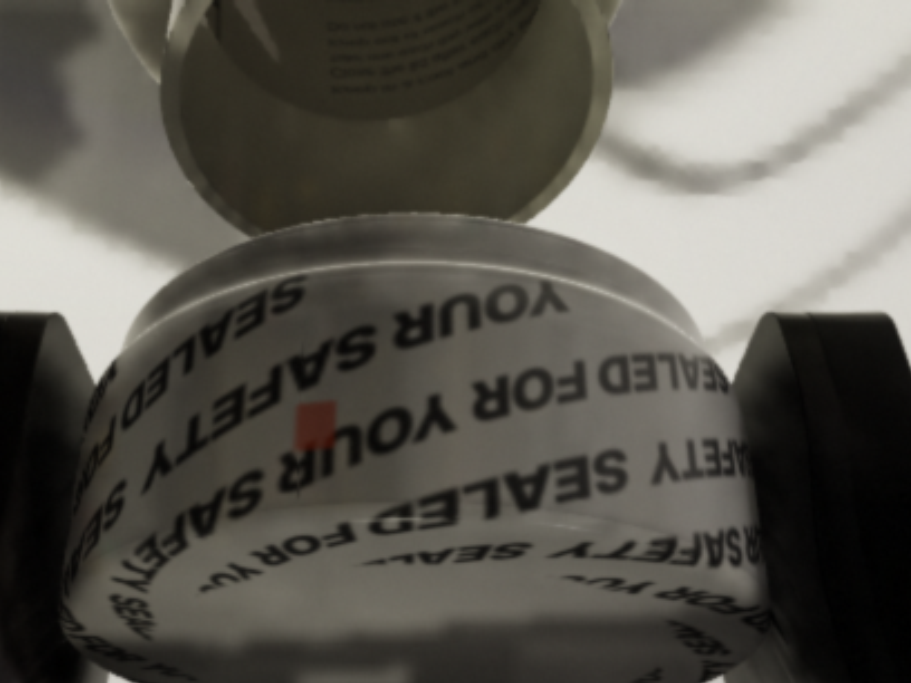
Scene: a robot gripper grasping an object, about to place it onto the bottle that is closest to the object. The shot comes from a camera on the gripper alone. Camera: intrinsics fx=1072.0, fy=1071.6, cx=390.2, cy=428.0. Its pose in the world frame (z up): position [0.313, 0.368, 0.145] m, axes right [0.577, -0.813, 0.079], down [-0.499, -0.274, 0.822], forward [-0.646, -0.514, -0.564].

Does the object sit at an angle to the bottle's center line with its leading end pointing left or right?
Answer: right
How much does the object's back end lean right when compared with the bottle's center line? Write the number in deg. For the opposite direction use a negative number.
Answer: -6
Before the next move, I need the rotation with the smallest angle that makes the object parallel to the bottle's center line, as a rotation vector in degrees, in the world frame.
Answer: [0, 9, 0]
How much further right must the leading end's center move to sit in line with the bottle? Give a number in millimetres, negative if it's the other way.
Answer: 0.6
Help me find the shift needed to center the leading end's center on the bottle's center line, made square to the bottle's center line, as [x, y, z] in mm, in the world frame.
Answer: [3.9, 2.5, 0.0]
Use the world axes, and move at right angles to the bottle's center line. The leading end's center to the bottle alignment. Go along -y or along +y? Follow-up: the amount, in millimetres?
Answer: +y, 2.5 mm
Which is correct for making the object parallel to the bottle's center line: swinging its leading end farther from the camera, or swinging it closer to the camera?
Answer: farther
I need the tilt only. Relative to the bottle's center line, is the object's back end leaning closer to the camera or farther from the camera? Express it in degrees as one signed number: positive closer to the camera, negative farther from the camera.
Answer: -6
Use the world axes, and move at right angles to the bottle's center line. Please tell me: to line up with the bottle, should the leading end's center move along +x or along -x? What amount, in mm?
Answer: +x, 3.9 mm
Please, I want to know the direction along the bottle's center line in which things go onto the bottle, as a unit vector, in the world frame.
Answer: [0.00, 0.00, -1.00]
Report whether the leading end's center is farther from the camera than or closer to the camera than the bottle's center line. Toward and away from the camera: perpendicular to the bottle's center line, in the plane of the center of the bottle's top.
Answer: farther
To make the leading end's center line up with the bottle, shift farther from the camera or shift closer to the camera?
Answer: closer
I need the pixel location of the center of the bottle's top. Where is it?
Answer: (389, 115)
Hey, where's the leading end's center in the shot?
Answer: (412, 392)
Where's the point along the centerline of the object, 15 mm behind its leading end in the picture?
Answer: (412, 615)
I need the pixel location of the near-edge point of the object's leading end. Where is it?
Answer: (385, 208)
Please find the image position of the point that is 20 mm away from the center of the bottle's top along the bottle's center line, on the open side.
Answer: (414, 326)
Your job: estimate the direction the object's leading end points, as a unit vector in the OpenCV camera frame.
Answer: [0.01, -0.89, 0.46]
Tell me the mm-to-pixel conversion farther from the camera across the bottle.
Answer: 11.0
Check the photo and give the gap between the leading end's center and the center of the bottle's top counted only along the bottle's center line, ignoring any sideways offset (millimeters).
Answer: 21.7 mm
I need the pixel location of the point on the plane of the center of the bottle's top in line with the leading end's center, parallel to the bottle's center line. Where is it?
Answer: (386, 164)
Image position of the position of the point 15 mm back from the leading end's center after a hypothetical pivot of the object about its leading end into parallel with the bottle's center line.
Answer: (436, 603)
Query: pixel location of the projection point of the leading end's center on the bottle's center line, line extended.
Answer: (416, 347)
